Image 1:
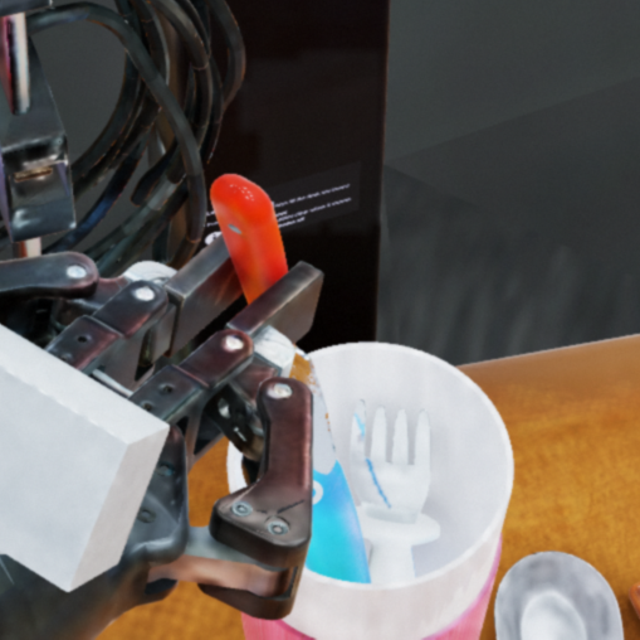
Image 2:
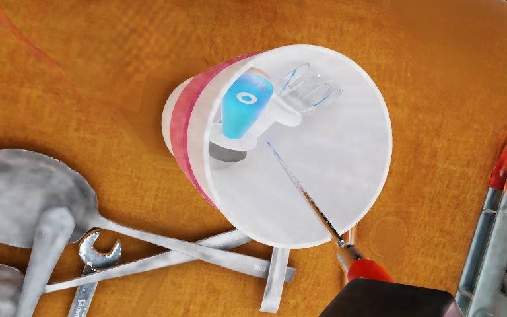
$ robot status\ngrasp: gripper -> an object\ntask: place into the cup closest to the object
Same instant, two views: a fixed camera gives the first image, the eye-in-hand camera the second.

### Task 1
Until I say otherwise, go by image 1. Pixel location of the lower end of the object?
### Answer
(320, 471)

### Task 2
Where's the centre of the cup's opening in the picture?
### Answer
(370, 463)

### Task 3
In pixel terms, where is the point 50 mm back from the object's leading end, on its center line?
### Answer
(302, 414)

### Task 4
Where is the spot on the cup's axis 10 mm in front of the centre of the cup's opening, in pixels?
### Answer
(371, 446)

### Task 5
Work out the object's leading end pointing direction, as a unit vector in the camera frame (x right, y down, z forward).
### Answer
[0.10, 0.42, 0.90]

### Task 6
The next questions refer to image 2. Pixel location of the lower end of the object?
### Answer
(269, 146)

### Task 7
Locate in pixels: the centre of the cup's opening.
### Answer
(302, 148)

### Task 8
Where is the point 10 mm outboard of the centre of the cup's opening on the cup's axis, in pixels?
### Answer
(312, 151)

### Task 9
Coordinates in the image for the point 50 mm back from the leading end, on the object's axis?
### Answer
(294, 180)

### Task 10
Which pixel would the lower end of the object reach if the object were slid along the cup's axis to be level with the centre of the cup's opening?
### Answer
(267, 145)

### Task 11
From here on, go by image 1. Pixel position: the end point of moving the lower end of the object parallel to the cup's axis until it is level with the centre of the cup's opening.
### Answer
(320, 476)

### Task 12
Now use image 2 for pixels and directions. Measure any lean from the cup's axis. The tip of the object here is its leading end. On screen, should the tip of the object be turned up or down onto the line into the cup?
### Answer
down

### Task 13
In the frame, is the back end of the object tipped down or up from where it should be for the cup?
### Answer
down

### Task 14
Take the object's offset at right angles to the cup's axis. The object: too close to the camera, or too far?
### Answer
Too close

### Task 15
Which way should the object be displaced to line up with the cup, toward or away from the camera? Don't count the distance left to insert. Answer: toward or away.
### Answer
away

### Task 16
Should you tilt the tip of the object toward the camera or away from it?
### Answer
toward

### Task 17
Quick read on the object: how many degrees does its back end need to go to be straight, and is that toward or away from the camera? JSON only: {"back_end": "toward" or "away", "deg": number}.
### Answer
{"back_end": "away", "deg": 7.8}

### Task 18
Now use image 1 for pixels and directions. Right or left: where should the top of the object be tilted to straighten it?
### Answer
right

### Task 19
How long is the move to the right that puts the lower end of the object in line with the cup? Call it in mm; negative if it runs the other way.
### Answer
15.6
